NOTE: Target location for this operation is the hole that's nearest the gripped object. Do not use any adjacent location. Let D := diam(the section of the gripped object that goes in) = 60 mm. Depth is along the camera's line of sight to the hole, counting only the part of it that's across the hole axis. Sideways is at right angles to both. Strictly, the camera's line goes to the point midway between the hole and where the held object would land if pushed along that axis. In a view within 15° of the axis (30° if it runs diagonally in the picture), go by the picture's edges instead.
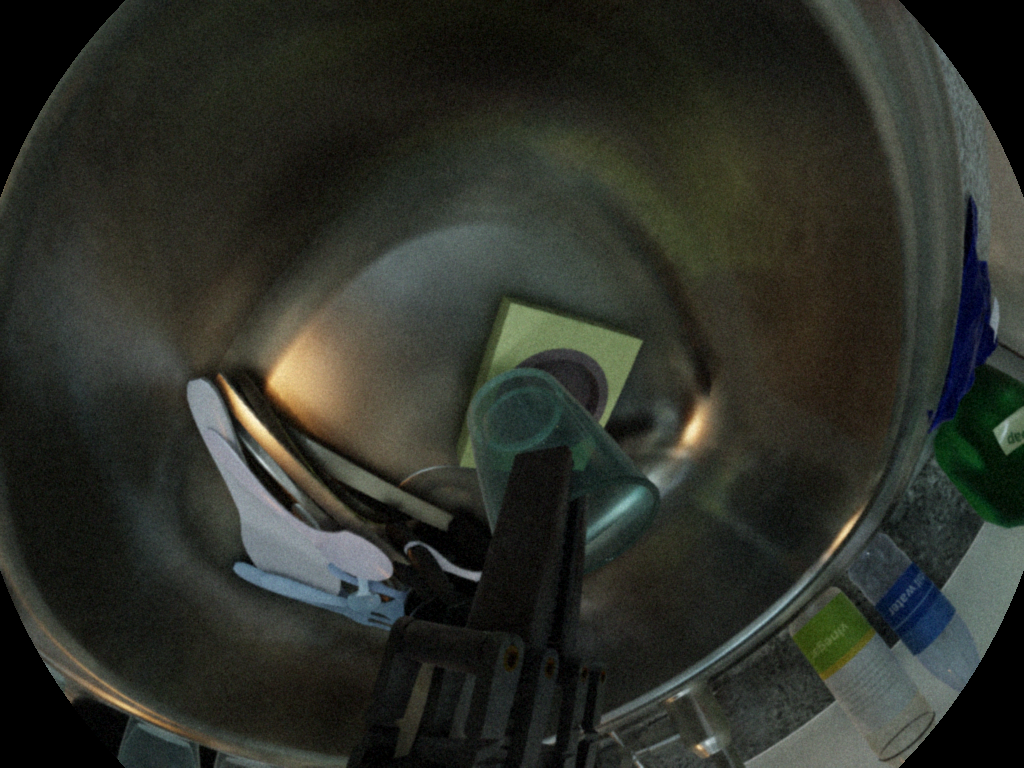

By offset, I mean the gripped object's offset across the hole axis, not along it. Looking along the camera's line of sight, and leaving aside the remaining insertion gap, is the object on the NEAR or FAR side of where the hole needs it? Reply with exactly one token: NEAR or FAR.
NEAR
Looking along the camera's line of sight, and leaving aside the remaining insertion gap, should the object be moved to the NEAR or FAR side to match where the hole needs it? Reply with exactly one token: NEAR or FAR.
FAR
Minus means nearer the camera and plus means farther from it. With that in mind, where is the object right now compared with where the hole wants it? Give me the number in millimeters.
-15.7 mm
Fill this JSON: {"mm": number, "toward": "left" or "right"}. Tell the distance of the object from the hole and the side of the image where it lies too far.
{"mm": 20.0, "toward": "left"}
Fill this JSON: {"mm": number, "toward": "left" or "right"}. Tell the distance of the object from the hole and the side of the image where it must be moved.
{"mm": 20.0, "toward": "right"}
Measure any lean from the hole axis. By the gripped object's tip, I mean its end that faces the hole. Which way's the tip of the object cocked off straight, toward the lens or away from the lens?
Toward
